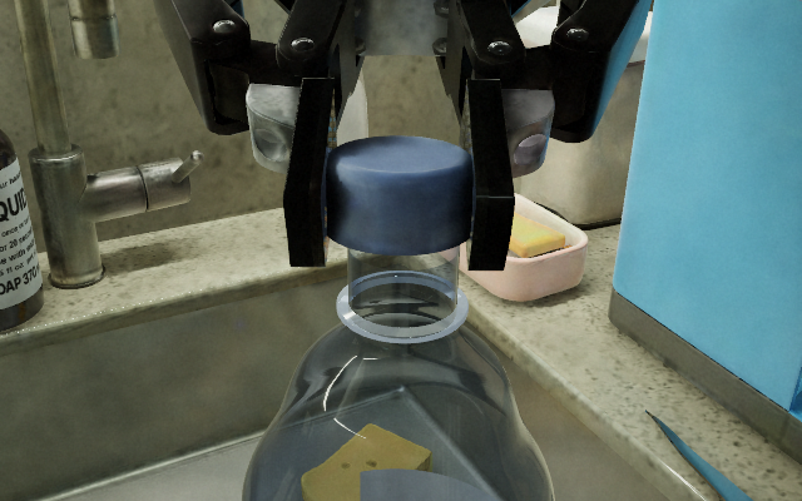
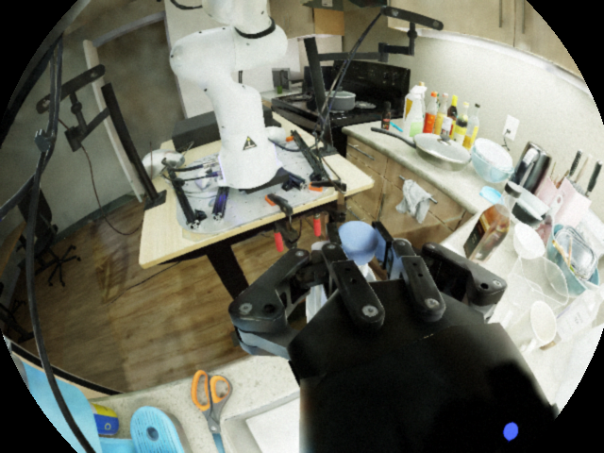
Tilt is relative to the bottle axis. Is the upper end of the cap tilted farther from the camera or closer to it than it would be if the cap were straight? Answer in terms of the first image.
farther

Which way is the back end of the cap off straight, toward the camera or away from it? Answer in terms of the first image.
Away from the camera, by 3.9°.

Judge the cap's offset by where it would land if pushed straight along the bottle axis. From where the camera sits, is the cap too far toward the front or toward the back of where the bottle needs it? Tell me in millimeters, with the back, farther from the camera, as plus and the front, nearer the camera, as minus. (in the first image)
-3.1 mm

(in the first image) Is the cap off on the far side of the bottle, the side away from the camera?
No

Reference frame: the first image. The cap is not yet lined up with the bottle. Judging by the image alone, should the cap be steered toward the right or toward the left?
Toward the right

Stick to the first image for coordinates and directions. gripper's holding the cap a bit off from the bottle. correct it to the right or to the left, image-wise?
to the right
